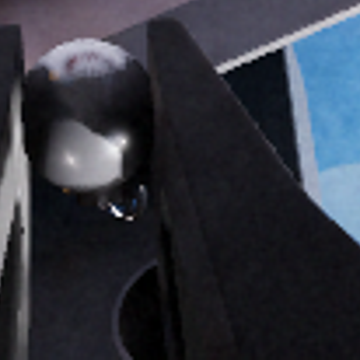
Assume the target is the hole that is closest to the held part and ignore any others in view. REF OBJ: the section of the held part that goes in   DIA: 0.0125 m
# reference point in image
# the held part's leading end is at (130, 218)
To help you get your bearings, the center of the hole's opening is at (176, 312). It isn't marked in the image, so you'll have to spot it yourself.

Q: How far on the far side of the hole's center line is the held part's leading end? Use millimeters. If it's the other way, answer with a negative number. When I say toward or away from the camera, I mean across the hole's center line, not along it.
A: -9.7
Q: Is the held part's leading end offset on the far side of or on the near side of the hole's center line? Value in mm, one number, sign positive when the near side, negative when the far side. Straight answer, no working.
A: 9.7
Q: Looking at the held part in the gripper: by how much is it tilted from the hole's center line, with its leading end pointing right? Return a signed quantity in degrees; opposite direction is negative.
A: -1
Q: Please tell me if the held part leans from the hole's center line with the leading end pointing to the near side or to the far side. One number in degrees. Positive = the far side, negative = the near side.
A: 4
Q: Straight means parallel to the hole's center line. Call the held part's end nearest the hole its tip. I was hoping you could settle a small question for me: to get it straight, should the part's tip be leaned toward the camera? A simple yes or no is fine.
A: Yes
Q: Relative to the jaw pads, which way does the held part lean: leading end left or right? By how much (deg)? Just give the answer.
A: Right, 14°
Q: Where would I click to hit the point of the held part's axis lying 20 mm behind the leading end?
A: (76, 87)
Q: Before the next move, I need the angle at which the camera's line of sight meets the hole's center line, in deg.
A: 37°
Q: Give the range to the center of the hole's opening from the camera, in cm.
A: 15.2 cm
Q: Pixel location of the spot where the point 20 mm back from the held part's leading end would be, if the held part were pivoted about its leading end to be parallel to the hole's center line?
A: (69, 78)
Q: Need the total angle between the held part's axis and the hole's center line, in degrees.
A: 4°
